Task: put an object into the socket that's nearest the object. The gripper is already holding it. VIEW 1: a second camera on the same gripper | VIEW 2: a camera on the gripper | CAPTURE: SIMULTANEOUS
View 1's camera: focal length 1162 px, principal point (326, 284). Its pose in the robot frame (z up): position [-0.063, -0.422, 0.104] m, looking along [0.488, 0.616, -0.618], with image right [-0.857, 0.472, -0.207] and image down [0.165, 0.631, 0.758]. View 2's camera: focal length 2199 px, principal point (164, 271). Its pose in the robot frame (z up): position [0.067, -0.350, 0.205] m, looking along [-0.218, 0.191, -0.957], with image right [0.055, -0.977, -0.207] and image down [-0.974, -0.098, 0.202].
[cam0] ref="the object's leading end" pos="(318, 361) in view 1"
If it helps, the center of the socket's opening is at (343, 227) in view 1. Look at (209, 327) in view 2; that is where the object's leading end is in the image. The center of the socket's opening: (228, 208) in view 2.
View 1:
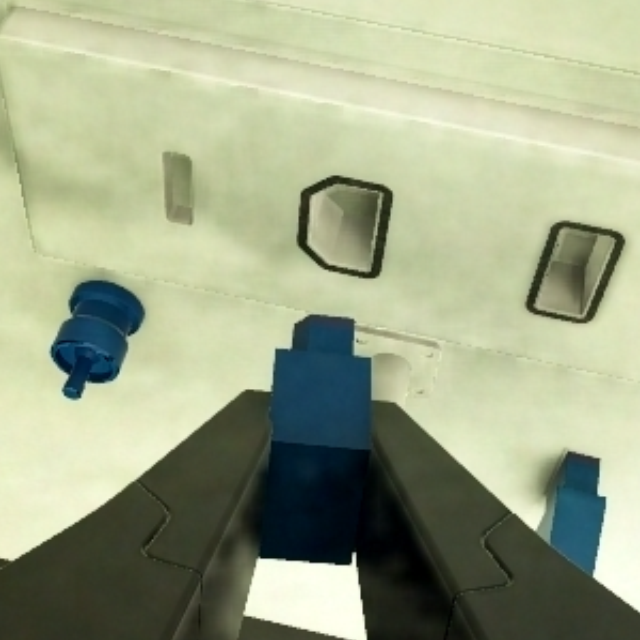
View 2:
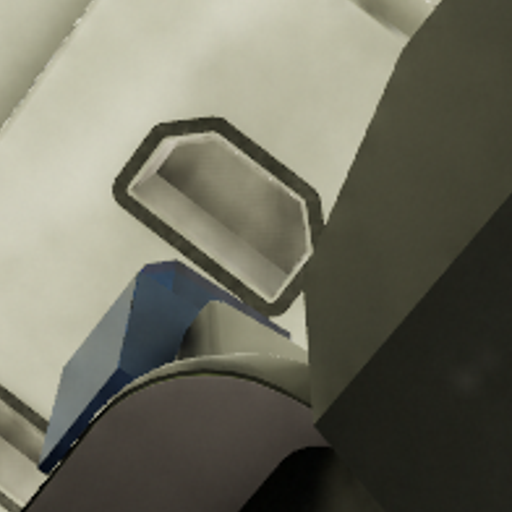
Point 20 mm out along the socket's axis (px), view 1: (316, 325)
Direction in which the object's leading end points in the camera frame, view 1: [0.03, -0.61, 0.79]
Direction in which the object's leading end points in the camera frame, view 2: [0.10, -0.46, 0.88]
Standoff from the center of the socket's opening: 30.6 mm
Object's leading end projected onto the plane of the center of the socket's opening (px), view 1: (360, 203)
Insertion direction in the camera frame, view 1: [0.21, -0.76, 0.62]
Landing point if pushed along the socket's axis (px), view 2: (264, 261)
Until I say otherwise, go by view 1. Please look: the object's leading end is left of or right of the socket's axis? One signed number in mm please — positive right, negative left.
1.6
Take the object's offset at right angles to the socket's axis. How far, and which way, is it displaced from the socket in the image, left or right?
1.6 mm right
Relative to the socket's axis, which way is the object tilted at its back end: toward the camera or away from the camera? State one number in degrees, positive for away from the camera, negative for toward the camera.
-15
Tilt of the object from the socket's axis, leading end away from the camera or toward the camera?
Away
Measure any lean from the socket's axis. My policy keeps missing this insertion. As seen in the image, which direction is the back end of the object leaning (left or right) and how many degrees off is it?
Right, 8 degrees
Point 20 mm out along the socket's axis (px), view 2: (191, 244)
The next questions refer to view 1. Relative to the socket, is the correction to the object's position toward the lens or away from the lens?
Away from the lens
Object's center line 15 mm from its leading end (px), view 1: (314, 438)
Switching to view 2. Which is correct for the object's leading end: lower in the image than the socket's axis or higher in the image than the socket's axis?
Lower
